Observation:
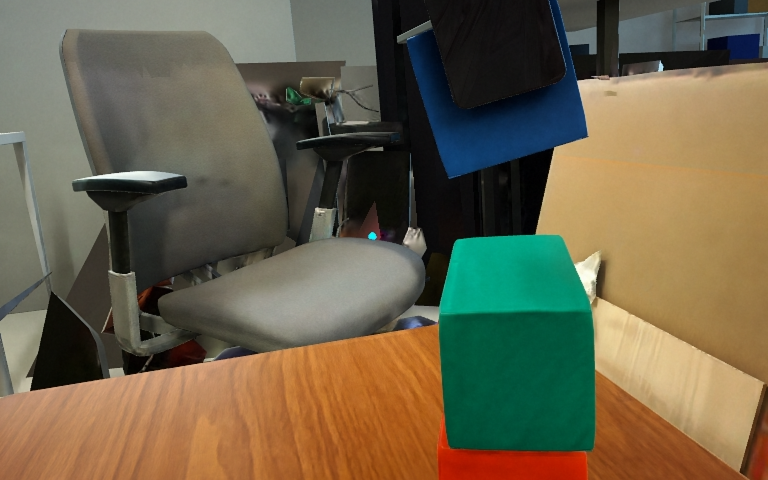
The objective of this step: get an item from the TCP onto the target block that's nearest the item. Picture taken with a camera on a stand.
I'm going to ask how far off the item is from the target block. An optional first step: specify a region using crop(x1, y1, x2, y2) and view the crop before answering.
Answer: crop(340, 40, 640, 340)
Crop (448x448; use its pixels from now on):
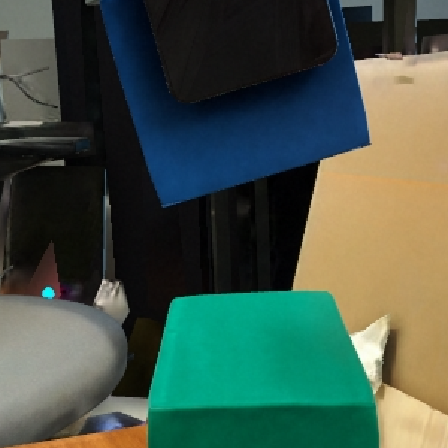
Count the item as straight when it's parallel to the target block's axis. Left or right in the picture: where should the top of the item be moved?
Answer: Right
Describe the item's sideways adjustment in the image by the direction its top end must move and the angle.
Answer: Right, 13.5°
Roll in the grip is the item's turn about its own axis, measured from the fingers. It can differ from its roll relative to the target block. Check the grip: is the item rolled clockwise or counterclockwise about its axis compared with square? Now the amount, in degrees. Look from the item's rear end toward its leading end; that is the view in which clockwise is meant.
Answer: 0.1 degrees counterclockwise
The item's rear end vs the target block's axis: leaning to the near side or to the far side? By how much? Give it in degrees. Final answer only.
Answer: 4.9 degrees to the near side
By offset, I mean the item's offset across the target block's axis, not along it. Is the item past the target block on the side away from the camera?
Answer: Yes
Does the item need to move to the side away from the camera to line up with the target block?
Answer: No
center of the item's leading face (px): (259, 158)
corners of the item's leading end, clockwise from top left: (169, 169), (343, 115), (374, 144), (160, 208)
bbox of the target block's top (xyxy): [142, 288, 384, 405]
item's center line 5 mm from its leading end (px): (249, 125)
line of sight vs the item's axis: 80.0 degrees
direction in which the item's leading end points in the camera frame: [0.32, 0.91, 0.25]
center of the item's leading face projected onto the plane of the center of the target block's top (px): (264, 333)
